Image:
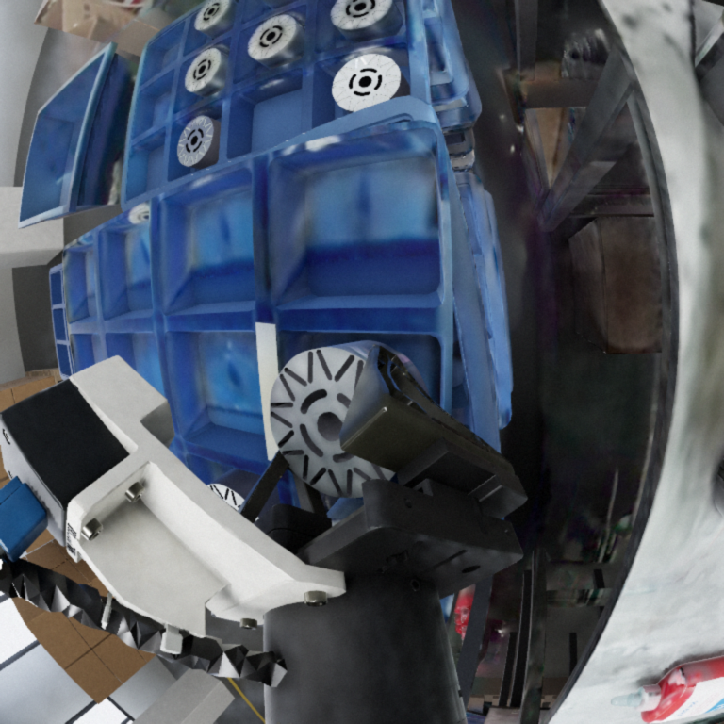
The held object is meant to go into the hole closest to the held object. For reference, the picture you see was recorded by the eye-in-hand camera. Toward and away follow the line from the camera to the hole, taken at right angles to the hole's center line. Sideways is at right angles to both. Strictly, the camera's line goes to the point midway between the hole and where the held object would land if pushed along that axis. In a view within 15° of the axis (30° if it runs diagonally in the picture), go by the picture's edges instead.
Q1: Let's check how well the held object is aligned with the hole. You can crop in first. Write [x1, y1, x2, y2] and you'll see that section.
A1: [160, 200, 560, 600]
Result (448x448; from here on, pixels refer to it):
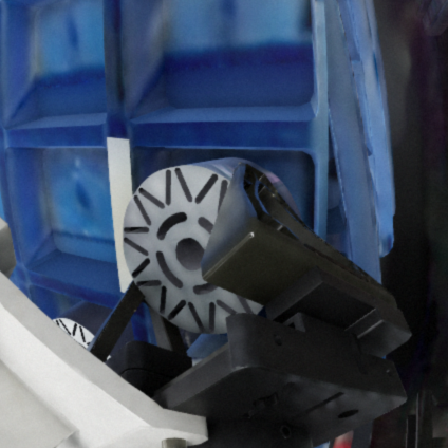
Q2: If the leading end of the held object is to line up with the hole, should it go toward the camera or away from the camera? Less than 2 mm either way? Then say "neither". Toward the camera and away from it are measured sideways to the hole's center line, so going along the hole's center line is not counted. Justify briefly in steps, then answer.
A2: Leading end at (232, 231), hole at (218, 238)
Gap along the axis ≈ 7.9 mm
Pushed straight in, it lands at (237, 226)
Its miss has a component of 22.5 px toward the camera
Scale that way ≈ 1.63 px/mm
Offset = 22.5 / 1.63 = 13.8 mm
So: away
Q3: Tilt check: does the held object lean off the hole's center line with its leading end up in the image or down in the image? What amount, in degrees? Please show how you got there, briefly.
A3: Leading end at (232, 231)
30 mm back along its center line: (202, 247)
If it were straight, that would be at (206, 253)
The difference has a component of 7.4 px up in the image
At about 2.27 px/mm, that's 7.4 / 2.27 = 3.3 mm
Its rear end leans asin(3.3 / 30) = 6° that way, so its leading end points down in the image
So: down, 6 degrees
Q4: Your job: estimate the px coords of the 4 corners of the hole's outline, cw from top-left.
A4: (127, 145), (320, 147), (313, 332), (144, 301)
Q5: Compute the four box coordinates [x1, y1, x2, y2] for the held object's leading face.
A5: [171, 158, 303, 299]
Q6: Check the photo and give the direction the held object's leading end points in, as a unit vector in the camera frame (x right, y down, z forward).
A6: [0.45, -0.13, 0.89]
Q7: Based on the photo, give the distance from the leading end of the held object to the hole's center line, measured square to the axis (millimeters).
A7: 13.9 mm
